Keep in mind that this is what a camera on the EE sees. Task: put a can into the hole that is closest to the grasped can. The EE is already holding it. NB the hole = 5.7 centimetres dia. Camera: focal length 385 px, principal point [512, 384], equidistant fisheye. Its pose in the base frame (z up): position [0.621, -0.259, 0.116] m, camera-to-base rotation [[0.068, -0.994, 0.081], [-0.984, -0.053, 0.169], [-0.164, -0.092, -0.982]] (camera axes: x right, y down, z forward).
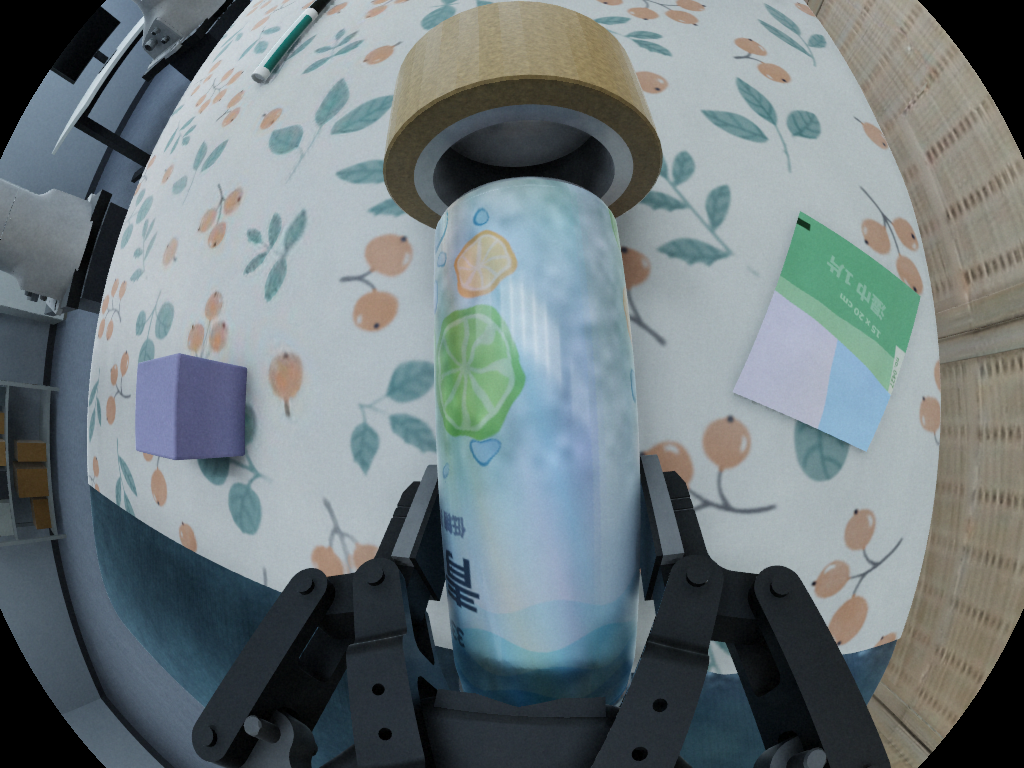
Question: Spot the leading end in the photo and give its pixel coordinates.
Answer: [525, 220]

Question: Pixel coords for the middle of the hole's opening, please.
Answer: [524, 181]

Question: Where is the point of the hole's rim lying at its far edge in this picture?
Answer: [527, 224]

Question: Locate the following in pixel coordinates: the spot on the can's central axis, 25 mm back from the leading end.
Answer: [529, 294]

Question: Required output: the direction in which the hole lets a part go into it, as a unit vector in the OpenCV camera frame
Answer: [-0.06, -0.99, 0.10]

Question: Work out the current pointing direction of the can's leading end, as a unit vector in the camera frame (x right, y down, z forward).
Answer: [-0.04, -0.99, 0.10]

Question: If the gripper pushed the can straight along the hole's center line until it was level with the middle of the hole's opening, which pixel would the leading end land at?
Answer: [522, 189]

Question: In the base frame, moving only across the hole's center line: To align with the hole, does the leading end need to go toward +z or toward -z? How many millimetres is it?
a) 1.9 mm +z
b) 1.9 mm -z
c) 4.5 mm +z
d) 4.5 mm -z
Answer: c

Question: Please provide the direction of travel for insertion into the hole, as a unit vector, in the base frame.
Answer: [0.99, 0.13, 0.00]

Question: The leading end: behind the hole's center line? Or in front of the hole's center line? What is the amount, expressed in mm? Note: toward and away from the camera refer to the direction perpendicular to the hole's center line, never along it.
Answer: 4.6 mm behind

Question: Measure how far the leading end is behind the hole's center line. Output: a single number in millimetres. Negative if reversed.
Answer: 4.6

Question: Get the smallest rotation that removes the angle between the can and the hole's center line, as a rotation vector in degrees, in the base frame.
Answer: [0, 0, 1]

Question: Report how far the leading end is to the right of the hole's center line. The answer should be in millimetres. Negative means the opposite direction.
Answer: -0.8

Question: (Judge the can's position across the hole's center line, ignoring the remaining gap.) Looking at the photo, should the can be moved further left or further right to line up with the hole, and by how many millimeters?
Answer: Further right, 0.8 mm

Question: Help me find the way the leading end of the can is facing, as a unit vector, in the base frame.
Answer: [0.99, 0.11, 0.00]

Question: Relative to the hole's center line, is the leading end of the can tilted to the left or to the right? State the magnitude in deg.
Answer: 1 degree right
